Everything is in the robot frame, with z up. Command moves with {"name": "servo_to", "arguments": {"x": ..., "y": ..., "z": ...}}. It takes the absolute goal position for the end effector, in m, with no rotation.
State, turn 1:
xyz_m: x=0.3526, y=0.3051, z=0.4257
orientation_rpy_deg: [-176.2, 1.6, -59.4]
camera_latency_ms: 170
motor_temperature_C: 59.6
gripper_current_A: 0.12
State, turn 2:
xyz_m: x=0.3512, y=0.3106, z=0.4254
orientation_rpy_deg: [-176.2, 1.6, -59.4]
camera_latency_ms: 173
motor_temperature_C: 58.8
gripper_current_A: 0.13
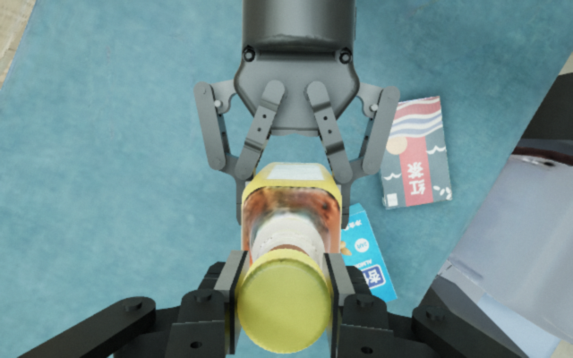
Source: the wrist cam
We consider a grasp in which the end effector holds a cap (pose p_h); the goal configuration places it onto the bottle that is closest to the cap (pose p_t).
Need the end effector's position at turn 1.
x=0.3526, y=0.3051, z=0.4257
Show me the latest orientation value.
[-176.2, 1.6, -59.4]
